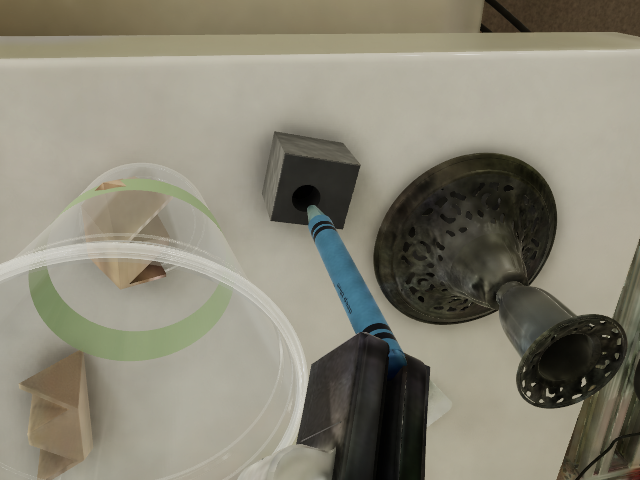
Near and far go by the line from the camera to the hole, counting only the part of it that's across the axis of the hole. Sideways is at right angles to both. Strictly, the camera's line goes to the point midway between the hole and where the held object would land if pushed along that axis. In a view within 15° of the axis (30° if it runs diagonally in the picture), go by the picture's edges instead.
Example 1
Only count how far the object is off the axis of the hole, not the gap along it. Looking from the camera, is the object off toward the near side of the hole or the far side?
Near side
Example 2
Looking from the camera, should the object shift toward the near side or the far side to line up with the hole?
Far side
